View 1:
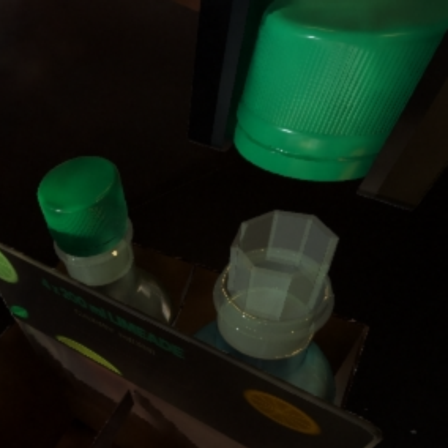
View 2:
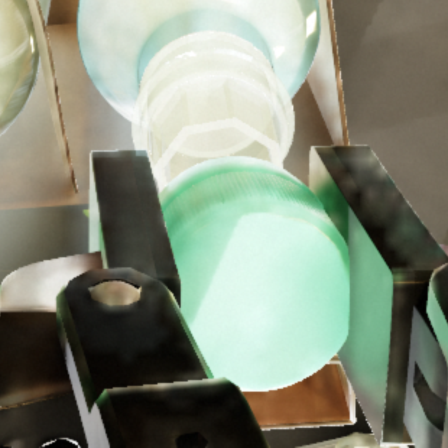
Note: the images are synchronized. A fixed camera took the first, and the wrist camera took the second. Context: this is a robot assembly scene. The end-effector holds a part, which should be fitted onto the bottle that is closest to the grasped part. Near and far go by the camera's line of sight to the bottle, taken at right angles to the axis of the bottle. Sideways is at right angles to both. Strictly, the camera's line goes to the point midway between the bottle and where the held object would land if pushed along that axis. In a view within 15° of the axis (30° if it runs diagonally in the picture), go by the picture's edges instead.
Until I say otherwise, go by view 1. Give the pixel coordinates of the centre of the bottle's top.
[282, 242]
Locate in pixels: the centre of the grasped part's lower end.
[310, 140]
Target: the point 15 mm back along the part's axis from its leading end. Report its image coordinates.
[350, 41]
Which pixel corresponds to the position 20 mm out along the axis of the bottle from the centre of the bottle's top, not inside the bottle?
[301, 165]
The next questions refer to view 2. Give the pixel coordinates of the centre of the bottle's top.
[220, 178]
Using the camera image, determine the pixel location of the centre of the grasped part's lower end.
[232, 243]
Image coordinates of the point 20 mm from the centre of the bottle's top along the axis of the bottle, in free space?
[230, 243]
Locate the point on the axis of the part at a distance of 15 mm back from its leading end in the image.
[251, 285]
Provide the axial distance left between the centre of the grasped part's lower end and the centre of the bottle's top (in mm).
24 mm
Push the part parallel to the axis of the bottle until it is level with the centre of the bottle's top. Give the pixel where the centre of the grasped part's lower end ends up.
[220, 166]
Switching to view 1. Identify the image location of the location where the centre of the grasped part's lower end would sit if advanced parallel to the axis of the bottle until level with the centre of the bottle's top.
[287, 236]
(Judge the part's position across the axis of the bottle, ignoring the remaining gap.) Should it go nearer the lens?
Yes
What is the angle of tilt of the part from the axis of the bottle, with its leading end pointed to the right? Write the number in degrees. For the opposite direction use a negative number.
-7
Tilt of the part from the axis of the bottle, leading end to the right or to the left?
left
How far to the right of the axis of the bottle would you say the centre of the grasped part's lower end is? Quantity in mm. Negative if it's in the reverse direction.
1
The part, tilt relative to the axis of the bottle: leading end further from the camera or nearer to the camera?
nearer
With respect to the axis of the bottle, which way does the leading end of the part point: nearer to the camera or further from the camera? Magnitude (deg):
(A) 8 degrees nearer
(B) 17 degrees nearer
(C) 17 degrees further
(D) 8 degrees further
A
